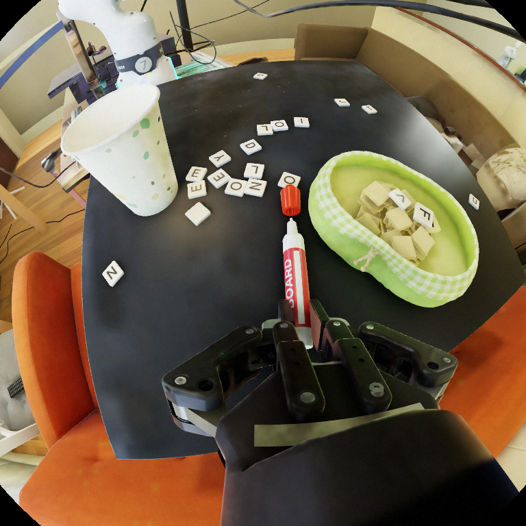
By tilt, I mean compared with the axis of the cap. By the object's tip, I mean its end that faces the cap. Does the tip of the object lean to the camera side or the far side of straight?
It leans to the far side, by 10°.
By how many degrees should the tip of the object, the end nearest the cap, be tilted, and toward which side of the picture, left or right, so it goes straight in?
2° to the right
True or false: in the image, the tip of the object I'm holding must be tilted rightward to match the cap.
True
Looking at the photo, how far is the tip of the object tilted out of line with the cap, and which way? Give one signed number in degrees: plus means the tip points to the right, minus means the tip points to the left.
-2°
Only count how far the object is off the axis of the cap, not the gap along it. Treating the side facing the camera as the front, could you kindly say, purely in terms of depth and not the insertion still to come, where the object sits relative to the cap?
Behind it
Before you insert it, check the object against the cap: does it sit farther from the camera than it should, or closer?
Farther
